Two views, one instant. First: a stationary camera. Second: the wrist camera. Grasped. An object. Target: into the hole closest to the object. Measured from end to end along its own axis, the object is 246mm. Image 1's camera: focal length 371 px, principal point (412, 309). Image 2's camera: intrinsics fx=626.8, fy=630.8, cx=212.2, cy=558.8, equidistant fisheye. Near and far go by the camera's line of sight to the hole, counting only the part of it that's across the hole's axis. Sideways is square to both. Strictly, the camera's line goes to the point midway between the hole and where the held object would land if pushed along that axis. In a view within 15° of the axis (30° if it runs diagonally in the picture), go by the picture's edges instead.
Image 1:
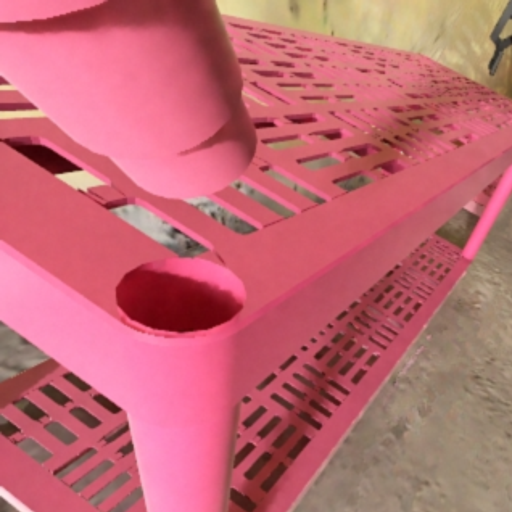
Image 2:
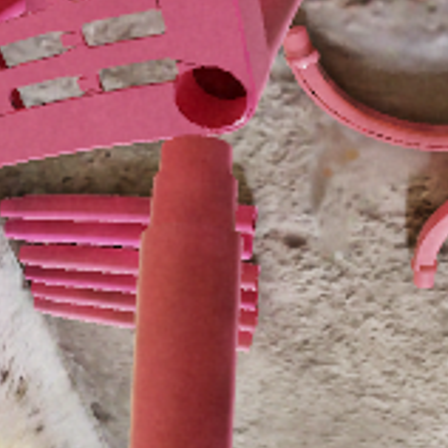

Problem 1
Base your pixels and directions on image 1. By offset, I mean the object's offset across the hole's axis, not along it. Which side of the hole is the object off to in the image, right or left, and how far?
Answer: Right, 1.1 mm

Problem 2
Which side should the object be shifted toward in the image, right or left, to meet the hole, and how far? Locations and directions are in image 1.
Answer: Left, 1.1 mm

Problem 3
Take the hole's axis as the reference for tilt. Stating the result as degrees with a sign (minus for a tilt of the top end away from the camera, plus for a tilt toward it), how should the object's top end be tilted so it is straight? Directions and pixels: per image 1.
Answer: -25°

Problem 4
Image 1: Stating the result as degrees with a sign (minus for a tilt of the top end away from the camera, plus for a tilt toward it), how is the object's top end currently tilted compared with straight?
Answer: +25°

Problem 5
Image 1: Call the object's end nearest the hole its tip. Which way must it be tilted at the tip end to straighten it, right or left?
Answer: left

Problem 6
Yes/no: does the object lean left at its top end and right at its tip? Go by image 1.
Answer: yes

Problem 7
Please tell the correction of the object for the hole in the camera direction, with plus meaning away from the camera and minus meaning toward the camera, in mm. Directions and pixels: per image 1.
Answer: +3.4 mm
